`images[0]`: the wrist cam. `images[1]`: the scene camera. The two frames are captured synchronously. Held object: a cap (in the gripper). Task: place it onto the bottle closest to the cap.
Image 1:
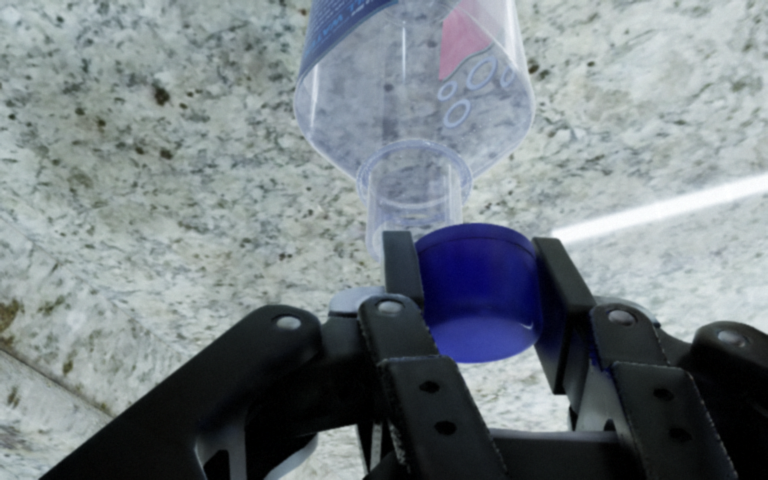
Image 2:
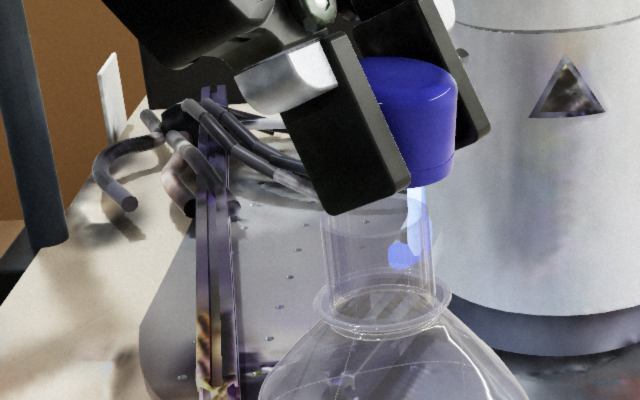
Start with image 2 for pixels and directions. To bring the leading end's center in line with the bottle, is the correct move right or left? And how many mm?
Left, 4.0 mm
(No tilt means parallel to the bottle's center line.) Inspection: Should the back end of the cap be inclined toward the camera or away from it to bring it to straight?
The back end should be inclined 3° away from the camera.
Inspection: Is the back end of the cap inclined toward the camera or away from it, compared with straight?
The back end is inclined 3° toward the camera.
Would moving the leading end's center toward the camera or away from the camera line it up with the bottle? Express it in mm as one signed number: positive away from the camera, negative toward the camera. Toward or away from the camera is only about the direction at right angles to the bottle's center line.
-13.2
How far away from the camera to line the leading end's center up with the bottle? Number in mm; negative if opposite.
-13.2
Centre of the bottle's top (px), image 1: (414, 242)
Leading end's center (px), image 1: (469, 258)
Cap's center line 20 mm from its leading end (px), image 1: (475, 333)
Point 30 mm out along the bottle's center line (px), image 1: (415, 343)
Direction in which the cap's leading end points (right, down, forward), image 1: [0.00, -0.84, 0.55]
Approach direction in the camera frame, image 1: [0.03, -0.75, 0.66]
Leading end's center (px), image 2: (386, 162)
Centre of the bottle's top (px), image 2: (374, 215)
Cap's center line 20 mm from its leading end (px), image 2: (390, 82)
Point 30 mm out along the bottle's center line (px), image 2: (362, 90)
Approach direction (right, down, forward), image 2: [0.10, 0.92, 0.37]
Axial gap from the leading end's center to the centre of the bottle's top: 7.7 mm
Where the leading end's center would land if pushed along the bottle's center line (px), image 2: (389, 193)
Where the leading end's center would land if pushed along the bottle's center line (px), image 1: (468, 234)
